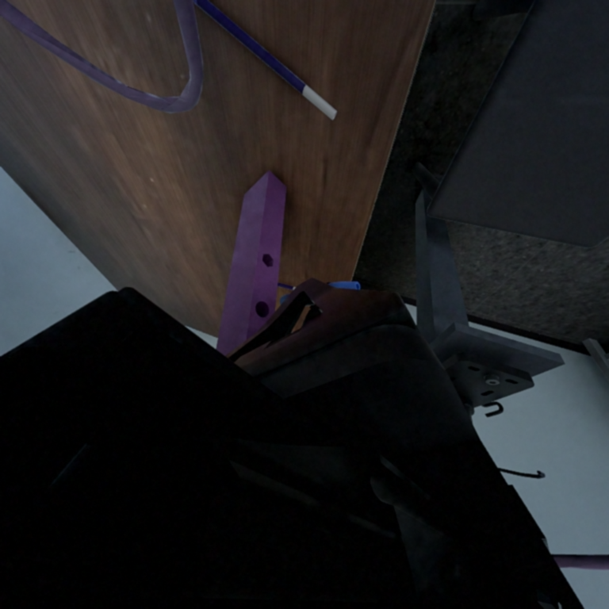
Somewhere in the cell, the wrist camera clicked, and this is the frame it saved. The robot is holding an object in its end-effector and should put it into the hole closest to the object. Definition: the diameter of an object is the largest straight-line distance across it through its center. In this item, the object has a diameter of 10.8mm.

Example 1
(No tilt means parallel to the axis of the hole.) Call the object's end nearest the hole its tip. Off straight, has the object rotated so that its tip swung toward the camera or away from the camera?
Away from the camera
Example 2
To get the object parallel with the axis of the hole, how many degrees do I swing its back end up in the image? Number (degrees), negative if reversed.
3
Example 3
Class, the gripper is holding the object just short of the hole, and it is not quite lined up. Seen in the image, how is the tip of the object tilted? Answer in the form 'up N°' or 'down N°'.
up 3°
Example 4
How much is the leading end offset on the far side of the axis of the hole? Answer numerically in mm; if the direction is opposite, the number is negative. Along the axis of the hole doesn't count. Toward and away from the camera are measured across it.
3.3
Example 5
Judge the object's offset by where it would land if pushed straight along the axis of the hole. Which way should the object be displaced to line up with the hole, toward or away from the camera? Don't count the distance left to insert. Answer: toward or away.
toward
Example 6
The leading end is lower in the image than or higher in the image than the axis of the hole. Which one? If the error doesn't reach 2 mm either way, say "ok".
ok
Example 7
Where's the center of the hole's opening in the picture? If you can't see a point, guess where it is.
[262, 309]
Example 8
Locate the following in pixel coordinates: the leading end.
[284, 301]
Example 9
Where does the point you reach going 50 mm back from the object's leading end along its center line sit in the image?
[350, 287]
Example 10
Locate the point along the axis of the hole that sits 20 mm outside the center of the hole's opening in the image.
[281, 303]
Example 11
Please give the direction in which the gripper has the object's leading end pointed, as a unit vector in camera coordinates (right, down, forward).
[-0.69, 0.12, 0.71]
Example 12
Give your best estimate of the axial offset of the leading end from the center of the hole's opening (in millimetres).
20.0 mm
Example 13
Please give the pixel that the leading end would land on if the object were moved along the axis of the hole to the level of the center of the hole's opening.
[265, 307]
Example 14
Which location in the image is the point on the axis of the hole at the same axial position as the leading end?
[281, 303]
